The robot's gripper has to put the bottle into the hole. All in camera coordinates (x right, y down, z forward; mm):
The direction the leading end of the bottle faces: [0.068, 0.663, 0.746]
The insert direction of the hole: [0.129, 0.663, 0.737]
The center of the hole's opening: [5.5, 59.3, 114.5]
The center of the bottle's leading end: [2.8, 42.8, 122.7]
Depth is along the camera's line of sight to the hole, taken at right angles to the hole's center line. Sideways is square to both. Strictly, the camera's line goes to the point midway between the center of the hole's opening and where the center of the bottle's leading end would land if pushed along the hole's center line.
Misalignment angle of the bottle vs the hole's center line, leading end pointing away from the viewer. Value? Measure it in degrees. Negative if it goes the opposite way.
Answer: 1

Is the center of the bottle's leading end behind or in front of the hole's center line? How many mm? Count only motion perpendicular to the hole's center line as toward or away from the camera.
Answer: behind, 18 mm

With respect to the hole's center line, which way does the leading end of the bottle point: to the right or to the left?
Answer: left
